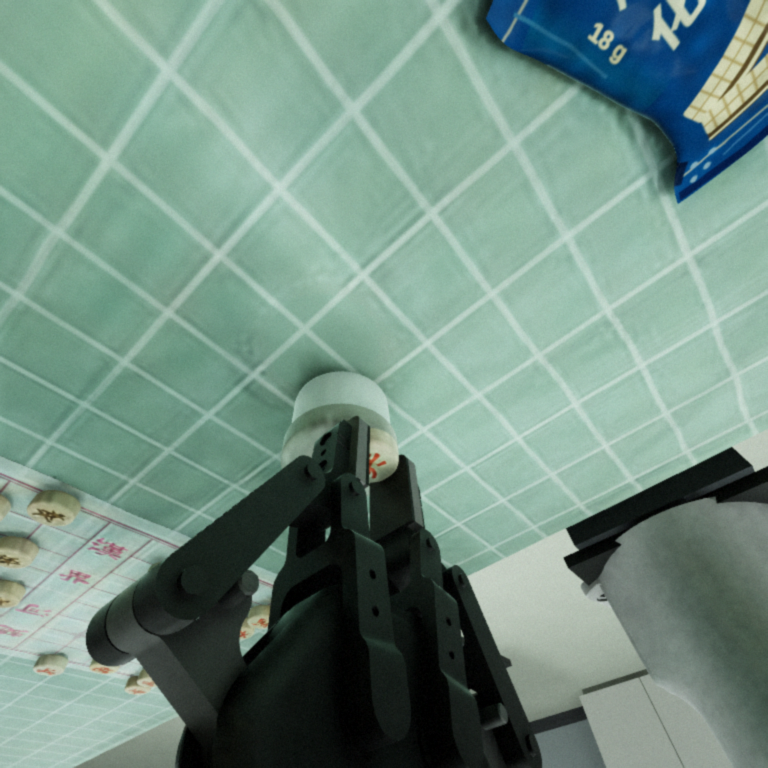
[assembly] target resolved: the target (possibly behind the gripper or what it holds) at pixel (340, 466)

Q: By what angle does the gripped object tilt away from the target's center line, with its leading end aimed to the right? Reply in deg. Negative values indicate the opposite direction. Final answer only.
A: 4

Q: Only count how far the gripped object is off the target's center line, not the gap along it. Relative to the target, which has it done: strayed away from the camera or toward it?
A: toward

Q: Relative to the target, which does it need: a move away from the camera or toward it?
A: away

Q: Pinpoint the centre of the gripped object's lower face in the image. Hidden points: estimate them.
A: (370, 447)

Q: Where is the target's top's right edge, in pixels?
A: (398, 464)

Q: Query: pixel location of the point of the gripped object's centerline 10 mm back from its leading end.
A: (369, 463)

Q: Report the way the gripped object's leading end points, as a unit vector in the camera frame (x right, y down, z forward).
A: [-0.01, -0.54, 0.84]

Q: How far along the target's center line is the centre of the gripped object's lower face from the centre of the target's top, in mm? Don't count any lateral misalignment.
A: 1.7 mm

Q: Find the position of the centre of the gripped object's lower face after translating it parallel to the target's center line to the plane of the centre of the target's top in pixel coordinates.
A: (369, 445)

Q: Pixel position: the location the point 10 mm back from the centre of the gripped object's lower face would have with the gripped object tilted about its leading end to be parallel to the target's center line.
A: (371, 464)

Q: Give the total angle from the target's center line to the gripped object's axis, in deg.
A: 5
